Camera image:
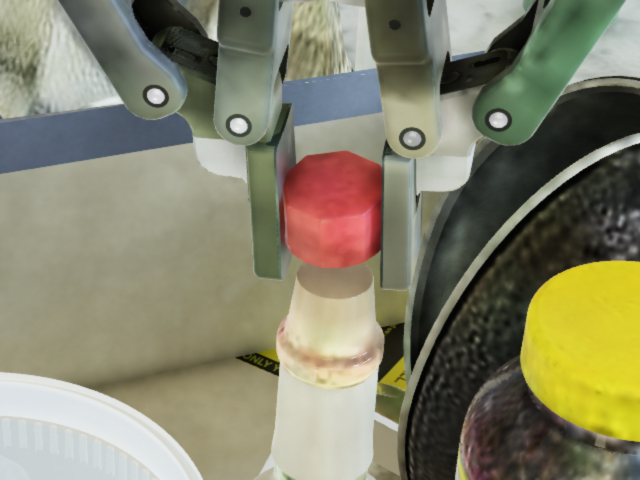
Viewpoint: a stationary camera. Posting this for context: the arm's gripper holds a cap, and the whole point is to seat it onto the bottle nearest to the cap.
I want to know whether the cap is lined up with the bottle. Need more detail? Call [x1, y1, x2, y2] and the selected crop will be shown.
[250, 140, 440, 330]
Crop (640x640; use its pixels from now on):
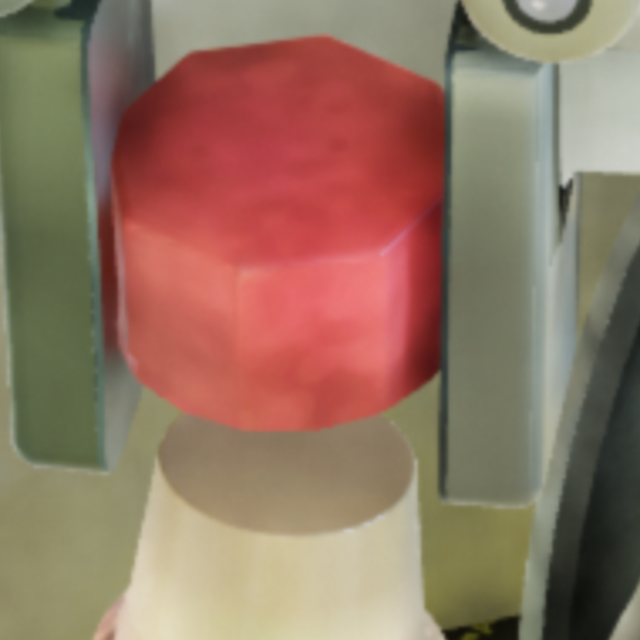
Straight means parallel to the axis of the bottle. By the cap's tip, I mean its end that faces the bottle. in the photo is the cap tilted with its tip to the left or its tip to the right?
right
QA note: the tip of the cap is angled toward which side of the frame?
Right
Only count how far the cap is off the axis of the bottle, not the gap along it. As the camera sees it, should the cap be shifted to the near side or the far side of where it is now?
the far side
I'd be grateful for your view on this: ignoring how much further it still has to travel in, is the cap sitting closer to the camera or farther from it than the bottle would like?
closer
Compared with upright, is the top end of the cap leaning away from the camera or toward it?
toward
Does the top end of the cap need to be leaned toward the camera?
No
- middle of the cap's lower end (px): [288, 311]
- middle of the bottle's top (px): [287, 458]
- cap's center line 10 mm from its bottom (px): [285, 199]
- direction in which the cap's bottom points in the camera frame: [0.03, 0.75, 0.66]
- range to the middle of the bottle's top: 44.9 cm
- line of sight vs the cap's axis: 49°
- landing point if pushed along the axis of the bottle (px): [277, 477]
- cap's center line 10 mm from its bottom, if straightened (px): [297, 189]
